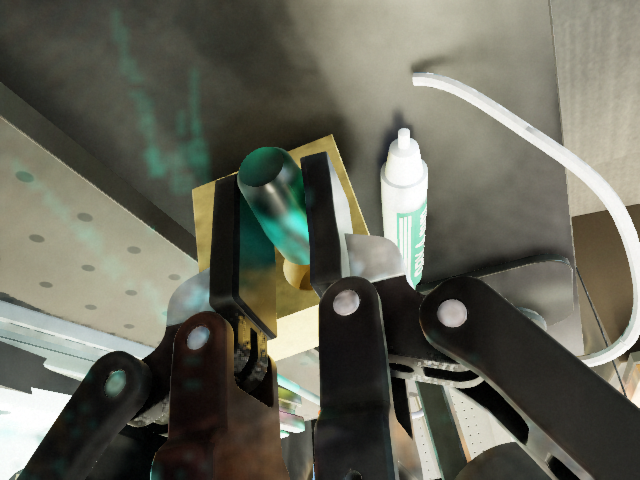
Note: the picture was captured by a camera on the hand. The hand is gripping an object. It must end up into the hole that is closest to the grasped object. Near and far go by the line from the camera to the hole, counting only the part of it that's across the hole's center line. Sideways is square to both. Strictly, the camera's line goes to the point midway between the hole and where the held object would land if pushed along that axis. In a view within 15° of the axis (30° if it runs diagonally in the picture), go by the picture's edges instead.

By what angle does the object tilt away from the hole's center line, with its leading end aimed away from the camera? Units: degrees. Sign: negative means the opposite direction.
4
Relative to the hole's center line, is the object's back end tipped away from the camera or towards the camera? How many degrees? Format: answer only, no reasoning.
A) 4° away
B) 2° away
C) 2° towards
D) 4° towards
D
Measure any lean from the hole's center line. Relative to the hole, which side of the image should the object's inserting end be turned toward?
Left
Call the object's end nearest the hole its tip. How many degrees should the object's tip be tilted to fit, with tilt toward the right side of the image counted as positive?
-4°
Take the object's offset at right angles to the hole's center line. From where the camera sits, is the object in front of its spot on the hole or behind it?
behind
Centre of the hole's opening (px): (313, 261)
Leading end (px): (307, 236)
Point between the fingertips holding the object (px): (285, 189)
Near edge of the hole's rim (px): (327, 285)
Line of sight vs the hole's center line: 36°
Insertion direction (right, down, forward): [0.29, 0.54, 0.79]
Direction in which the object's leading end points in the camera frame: [0.31, 0.46, 0.83]
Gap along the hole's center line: 10.0 mm
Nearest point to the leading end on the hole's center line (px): (303, 243)
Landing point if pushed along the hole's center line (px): (317, 254)
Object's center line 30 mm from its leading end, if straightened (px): (268, 167)
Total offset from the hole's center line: 2.6 mm
